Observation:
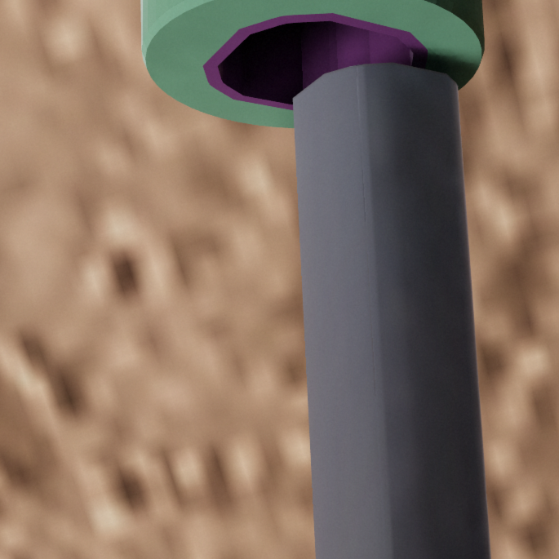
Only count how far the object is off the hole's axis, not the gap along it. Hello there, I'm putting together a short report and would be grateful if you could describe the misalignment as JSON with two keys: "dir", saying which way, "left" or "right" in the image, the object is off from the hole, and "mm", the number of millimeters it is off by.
{"dir": "right", "mm": 4}
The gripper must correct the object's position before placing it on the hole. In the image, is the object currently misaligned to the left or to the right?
To the right
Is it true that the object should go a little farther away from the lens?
No
